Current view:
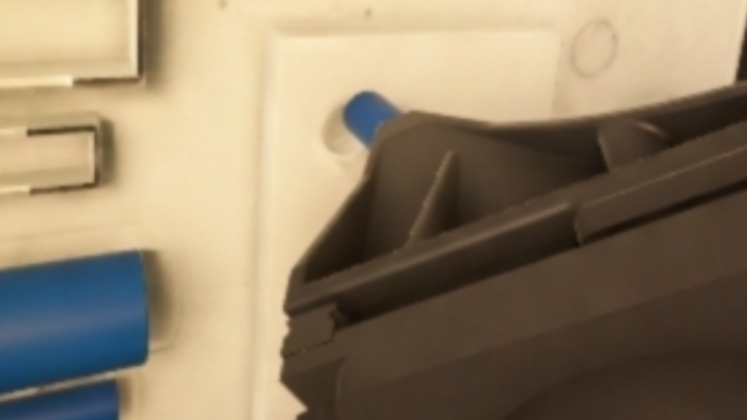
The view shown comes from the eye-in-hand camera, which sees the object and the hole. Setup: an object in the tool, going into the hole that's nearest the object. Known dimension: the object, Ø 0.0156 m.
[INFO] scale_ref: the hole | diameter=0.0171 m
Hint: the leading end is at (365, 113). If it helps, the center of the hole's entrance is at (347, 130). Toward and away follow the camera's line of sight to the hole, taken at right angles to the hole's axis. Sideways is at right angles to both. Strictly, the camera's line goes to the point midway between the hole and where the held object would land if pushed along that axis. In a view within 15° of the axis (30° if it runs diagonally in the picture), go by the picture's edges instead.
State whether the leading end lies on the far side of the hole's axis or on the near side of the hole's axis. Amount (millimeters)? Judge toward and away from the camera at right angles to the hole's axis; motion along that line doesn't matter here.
far side, 0.1 mm
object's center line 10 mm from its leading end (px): (377, 123)
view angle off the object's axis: 29 degrees
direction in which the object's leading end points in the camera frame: [-0.39, -0.23, 0.89]
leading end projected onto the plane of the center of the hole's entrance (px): (363, 111)
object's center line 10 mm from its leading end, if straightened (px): (378, 124)
